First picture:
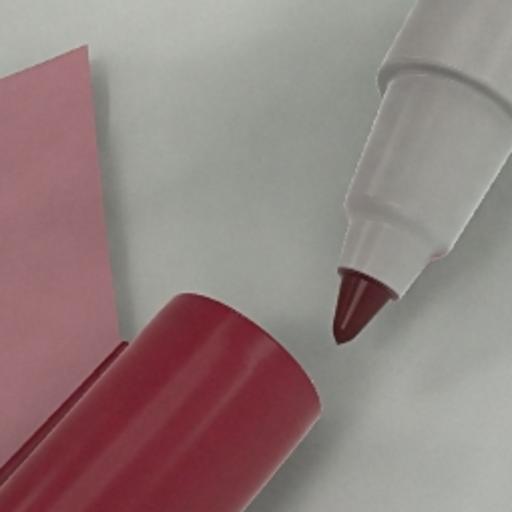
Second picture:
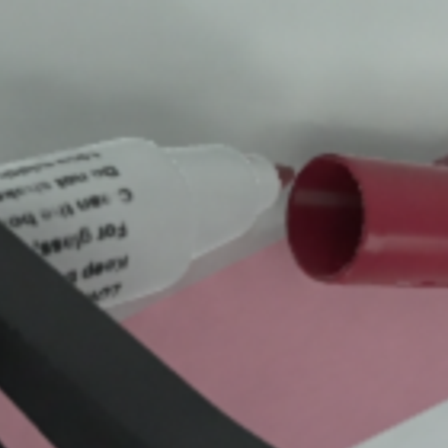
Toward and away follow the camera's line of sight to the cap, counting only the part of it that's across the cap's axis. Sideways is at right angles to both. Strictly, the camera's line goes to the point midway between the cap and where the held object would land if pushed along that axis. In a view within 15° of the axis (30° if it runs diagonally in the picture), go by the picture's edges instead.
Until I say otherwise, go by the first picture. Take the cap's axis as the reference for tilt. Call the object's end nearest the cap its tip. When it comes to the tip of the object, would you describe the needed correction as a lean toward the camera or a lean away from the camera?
Toward

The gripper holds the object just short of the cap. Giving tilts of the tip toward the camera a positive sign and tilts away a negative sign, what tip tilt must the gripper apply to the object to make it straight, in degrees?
+13°

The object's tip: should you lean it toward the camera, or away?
toward

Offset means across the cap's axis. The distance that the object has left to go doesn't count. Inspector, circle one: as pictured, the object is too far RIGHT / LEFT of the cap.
Right

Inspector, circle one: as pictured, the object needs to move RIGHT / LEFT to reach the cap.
Left

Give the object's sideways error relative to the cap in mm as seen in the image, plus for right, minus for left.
+5.3 mm

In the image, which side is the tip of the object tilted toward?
Right

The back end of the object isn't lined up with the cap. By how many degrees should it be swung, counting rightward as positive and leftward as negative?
+11°
